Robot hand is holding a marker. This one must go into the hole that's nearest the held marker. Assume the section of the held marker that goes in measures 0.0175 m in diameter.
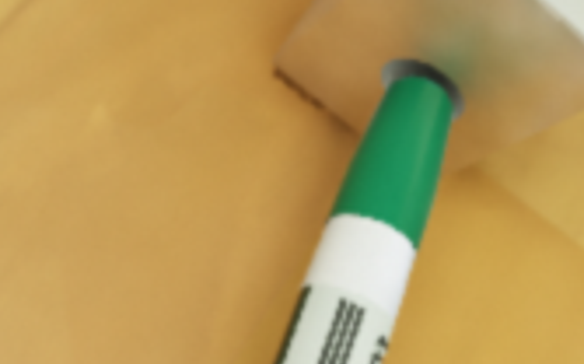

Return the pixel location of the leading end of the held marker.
[422, 94]

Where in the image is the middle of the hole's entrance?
[422, 91]

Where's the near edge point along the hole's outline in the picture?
[435, 68]

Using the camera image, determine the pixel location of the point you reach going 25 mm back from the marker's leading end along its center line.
[383, 198]

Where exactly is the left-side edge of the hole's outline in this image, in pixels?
[382, 68]

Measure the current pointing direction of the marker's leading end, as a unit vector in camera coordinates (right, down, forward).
[0.32, -0.80, 0.50]

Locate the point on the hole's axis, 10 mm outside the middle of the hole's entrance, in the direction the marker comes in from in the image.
[400, 127]

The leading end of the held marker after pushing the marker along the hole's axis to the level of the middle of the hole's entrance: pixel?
[425, 88]

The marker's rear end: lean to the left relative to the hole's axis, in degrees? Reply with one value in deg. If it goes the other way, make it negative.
-8.0
